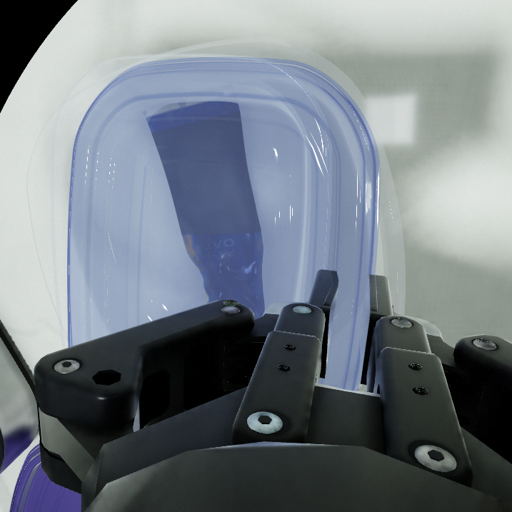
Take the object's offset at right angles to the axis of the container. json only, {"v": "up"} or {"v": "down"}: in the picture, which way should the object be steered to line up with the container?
{"v": "up"}
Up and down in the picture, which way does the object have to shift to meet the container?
Up
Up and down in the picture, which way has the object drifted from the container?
Down
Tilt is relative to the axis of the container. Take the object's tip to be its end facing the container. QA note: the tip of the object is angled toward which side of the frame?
Right
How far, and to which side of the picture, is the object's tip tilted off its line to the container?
3° to the right
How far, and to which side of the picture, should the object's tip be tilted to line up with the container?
3° to the left
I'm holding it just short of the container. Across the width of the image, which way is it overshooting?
To the right.
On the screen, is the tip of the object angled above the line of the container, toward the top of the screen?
No
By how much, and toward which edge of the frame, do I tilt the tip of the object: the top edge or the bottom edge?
4° toward the top edge
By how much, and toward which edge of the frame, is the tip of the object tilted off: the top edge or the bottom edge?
4° toward the bottom edge
